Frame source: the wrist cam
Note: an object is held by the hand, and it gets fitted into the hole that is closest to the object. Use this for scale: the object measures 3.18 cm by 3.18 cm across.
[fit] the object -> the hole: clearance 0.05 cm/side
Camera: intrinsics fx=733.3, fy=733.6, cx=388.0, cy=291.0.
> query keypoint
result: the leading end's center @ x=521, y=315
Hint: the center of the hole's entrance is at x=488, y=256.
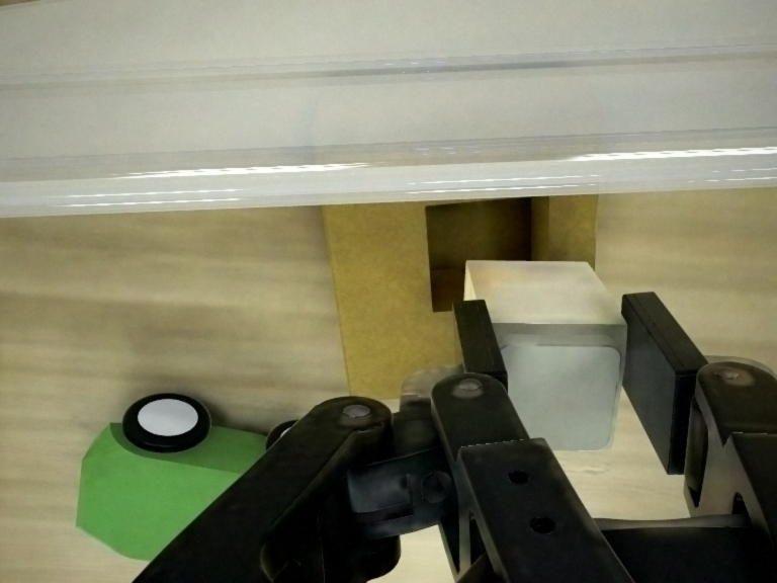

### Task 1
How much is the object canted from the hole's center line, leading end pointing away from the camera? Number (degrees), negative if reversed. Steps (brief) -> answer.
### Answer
If it were straight, the object would be seen about 32° from end-on
It's seen about 27° from end-on
Its back end leans 32 - 27 = 5° towards the camera, so its leading end points away from the camera
Answer: 5

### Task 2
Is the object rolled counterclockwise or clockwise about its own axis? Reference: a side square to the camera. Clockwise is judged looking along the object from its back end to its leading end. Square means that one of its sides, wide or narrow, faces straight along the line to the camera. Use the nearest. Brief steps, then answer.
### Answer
Across its leading end, its midline runs from x=462, y=315 to x=580, y=316
Square to the camera, that would run from x=466, y=336 to x=578, y=295
So it's rolled about 23° clockwise
Answer: clockwise

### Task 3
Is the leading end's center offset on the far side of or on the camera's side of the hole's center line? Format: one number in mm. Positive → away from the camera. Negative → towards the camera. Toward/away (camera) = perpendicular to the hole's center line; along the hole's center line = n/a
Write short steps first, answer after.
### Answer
Leading end at x=521, y=315, hole at x=488, y=256
Gap along the axis ≈ 11.6 mm
Pushed straight in, it lands at x=514, y=294
Its miss has a component of 44.8 px away from the camera
Scale that way ≈ 3.13 px/mm
Offset = 44.8 / 3.13 = 14.3 mm
Answer: 14.3

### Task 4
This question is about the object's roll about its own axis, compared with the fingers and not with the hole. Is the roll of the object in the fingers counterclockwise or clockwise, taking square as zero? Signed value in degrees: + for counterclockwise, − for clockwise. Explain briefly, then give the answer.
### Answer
Across its leading end, its midline runs from x=462, y=315 to x=580, y=316
Square in the fingers, that would run from x=462, y=319 to x=581, y=312
So it's rolled about 5° clockwise
Answer: -5

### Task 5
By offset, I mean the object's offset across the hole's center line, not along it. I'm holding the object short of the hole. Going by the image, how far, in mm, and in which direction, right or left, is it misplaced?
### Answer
3.7 mm, right

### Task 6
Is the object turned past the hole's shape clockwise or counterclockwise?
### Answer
clockwise

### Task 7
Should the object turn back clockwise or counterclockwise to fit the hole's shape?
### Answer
counterclockwise

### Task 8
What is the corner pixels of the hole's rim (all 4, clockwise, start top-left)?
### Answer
x=424, y=205, x=549, y=194, x=547, y=302, x=432, y=312

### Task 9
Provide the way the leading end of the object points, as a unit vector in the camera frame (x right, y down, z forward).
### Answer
[0.01, -0.39, 0.92]
